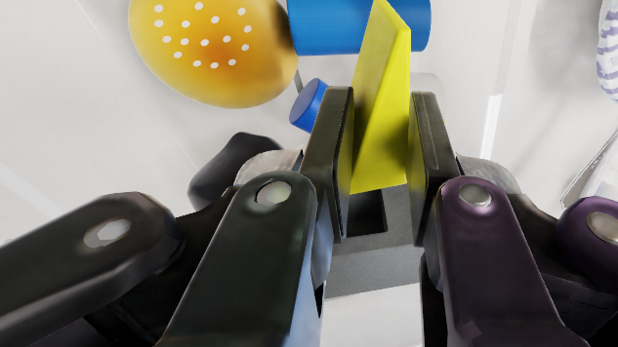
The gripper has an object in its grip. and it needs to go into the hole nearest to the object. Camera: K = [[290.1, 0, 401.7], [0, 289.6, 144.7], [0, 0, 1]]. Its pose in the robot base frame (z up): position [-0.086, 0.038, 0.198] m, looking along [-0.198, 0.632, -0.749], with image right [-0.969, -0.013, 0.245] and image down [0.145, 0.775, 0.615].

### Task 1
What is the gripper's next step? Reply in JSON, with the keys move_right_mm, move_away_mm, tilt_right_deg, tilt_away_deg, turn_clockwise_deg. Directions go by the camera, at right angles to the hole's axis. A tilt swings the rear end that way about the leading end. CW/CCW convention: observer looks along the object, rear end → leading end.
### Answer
{"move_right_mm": -4.5, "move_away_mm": 18.5, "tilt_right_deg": 2, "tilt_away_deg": 0, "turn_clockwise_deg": 4}

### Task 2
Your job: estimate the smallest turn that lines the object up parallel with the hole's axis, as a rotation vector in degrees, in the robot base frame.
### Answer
[0, 0, -2]

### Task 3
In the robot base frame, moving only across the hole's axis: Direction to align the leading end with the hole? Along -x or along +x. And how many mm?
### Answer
3.1 mm +x

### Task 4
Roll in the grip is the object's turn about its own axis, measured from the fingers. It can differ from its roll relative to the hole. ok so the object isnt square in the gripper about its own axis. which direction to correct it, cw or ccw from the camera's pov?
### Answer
cw

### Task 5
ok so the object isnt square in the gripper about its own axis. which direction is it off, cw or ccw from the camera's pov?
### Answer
ccw

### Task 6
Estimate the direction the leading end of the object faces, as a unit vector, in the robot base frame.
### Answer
[-0.03, 1.00, 0.00]

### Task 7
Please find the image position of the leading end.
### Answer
[369, 158]

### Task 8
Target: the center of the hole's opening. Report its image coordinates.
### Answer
[362, 207]

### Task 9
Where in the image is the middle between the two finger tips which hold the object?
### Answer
[377, 119]

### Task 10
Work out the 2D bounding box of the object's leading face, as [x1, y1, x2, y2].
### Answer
[336, 128, 408, 197]

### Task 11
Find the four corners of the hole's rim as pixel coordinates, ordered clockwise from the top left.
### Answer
[340, 187], [380, 182], [388, 231], [340, 238]

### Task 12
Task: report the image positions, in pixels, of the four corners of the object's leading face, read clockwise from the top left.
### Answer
[336, 137], [388, 128], [408, 185], [344, 197]

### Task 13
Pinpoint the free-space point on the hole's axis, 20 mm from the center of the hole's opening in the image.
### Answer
[359, 179]

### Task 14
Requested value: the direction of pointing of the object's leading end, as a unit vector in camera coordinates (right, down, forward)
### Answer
[0.01, 0.77, 0.64]

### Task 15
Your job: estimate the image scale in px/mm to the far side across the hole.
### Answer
1.6

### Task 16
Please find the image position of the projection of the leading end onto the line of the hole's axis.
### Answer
[353, 128]

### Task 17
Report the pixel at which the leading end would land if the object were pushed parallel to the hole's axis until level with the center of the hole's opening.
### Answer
[375, 239]

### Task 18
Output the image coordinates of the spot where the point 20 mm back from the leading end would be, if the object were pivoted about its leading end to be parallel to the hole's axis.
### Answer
[365, 108]
